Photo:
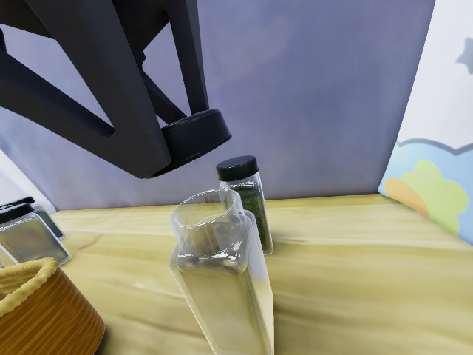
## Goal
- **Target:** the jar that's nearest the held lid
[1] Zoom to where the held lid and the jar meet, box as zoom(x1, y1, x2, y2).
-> zoom(120, 110, 310, 300)
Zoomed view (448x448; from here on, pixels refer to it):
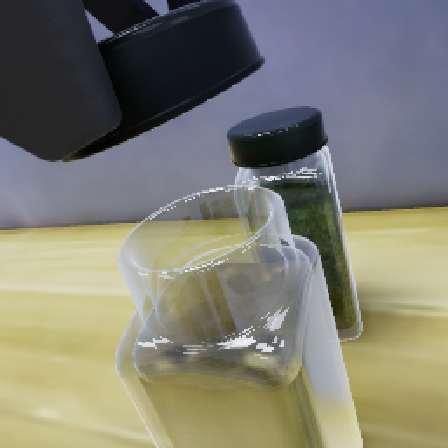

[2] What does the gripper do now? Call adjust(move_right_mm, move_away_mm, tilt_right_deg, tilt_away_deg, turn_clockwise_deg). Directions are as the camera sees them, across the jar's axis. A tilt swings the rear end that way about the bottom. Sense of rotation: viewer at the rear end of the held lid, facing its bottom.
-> adjust(-1.4, -1.2, 11, -1, 0)

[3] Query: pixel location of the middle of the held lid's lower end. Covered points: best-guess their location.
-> (169, 106)

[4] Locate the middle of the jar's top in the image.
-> (201, 220)

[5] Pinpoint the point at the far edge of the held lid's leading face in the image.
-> (166, 99)

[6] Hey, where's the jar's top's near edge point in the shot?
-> (215, 264)

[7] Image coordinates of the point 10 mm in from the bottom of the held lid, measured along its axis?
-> (143, 60)

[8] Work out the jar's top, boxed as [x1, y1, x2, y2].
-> [115, 183, 282, 278]

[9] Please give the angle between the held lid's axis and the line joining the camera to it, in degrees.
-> 85

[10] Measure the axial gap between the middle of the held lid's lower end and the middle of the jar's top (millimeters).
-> 26.0

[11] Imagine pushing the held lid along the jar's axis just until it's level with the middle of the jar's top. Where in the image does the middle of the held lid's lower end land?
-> (207, 216)

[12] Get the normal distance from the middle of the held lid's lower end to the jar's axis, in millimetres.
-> 1.9
